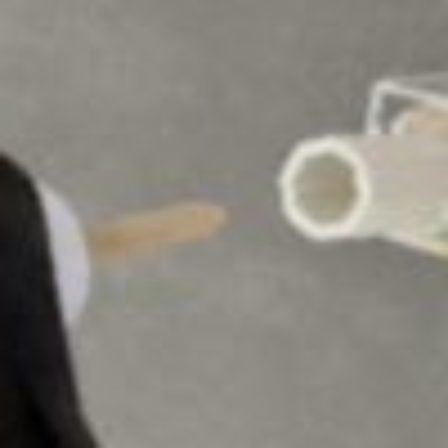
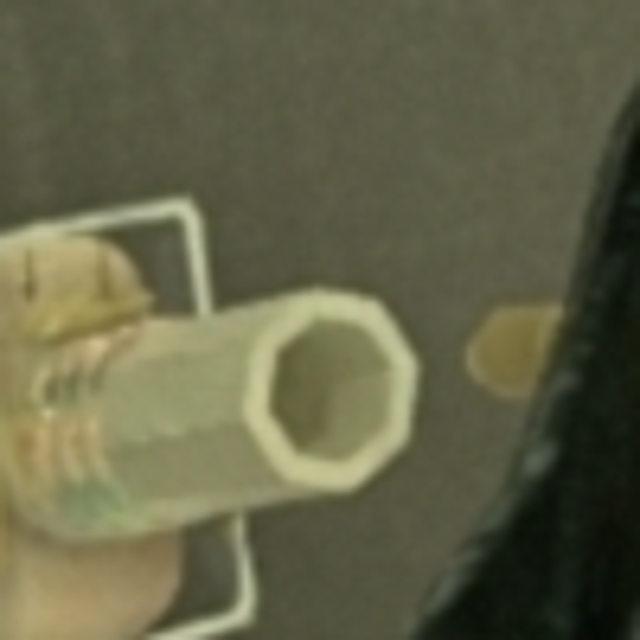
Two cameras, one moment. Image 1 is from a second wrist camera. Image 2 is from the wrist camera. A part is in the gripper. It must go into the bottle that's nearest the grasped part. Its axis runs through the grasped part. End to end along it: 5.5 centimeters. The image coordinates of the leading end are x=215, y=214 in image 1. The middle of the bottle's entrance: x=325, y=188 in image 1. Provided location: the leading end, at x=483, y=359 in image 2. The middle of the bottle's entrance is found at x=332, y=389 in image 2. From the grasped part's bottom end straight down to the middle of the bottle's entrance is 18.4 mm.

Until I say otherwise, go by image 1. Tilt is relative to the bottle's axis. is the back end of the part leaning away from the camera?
yes
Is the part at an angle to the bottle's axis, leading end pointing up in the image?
yes
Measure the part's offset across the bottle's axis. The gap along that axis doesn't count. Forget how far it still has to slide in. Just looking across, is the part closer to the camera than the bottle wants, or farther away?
farther away
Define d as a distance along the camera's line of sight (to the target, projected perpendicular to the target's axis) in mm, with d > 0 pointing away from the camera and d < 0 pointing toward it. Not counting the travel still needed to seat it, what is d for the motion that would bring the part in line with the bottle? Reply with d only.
-0.7
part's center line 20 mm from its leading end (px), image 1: x=80, y=246
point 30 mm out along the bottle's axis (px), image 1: x=145, y=200
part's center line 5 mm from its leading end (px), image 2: x=527, y=349
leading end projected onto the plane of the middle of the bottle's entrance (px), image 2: x=300, y=396
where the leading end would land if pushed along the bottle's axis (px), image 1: x=321, y=206
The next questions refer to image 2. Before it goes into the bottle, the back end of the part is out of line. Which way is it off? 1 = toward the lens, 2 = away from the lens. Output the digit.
1
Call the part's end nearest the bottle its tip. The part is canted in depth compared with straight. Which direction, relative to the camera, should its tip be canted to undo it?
Toward the camera
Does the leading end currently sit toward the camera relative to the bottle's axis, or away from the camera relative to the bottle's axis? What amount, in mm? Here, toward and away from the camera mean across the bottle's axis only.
toward, 2.0 mm
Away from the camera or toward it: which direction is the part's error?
Toward the camera.
